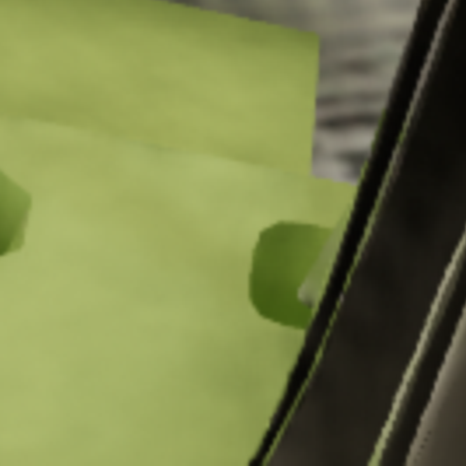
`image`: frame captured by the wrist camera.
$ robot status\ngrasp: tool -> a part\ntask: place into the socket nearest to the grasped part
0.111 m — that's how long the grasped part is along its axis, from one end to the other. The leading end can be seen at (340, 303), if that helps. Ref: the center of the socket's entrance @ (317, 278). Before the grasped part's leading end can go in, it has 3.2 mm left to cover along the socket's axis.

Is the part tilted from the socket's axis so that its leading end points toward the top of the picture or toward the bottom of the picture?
down
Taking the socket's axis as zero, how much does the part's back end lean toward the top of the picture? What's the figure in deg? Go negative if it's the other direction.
+9
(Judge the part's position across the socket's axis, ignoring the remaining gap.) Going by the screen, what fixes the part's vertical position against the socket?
Bring it higher
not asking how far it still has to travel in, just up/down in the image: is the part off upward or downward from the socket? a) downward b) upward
a
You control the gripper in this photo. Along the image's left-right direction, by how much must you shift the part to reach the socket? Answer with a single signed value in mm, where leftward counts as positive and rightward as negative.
+1 mm
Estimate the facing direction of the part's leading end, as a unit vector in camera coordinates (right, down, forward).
[-0.43, 0.68, 0.60]
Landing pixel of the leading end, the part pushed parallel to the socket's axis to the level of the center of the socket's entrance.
(326, 324)
